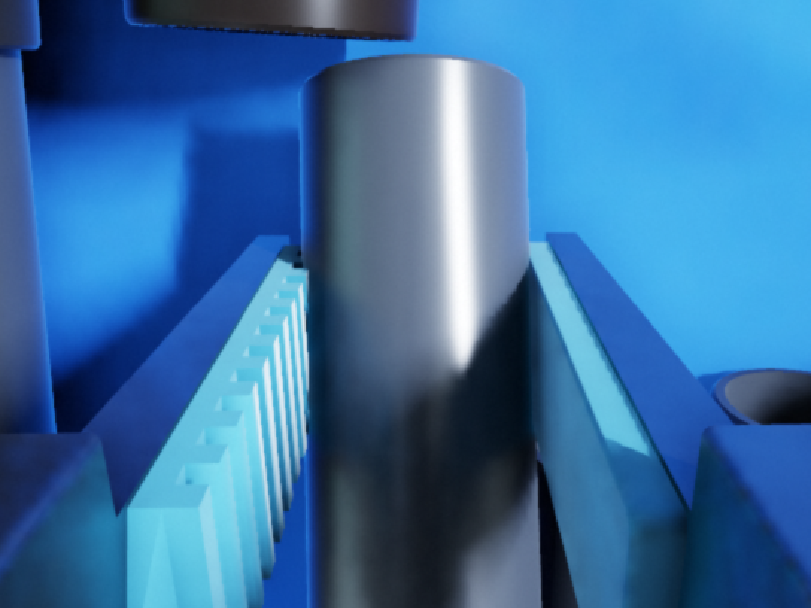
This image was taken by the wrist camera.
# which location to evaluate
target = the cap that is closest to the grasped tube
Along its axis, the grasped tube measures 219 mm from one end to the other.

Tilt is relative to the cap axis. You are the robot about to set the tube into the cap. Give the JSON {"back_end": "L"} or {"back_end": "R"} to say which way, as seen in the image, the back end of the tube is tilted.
{"back_end": "R"}
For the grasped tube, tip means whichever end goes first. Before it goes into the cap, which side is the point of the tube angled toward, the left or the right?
It's angled toward the left.
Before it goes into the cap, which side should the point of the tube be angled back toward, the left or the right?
It should be angled back toward the right.
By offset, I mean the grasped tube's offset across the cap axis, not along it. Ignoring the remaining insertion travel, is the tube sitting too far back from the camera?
Yes.
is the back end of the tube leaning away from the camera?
no
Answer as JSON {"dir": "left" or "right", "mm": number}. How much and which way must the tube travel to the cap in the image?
{"dir": "left", "mm": 14.6}
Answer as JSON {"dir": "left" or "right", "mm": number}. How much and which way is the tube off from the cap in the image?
{"dir": "right", "mm": 14.6}
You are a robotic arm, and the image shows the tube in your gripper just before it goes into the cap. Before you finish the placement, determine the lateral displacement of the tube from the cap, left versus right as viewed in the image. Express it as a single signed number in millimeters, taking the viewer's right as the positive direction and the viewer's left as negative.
+14.6 mm
